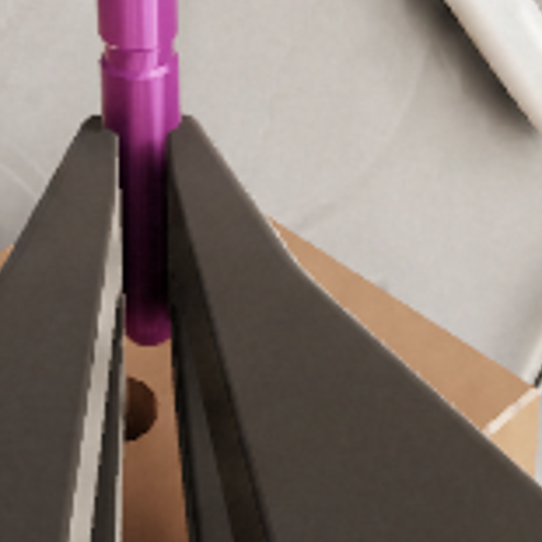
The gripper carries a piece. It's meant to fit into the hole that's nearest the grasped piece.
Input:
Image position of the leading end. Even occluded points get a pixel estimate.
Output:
x=149, y=328
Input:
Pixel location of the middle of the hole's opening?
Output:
x=114, y=408
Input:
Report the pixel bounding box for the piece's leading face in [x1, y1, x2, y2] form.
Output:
[114, 303, 183, 353]
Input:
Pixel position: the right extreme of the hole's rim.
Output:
x=159, y=405
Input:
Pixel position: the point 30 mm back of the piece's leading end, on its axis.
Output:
x=139, y=72
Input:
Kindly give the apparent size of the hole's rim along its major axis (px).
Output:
91 px
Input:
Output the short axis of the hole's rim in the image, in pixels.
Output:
69 px
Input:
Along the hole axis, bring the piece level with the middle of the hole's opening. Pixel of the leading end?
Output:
x=155, y=425
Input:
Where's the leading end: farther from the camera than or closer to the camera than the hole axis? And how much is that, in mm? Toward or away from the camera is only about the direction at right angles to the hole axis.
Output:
closer, 3 mm
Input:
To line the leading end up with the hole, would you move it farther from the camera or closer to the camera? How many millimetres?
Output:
farther, 3 mm
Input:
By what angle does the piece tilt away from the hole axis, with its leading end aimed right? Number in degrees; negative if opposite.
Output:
-1
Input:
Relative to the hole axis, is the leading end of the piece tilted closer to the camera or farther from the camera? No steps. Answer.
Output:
farther
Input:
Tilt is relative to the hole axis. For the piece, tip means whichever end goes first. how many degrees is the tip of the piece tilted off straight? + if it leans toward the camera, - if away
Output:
-2°
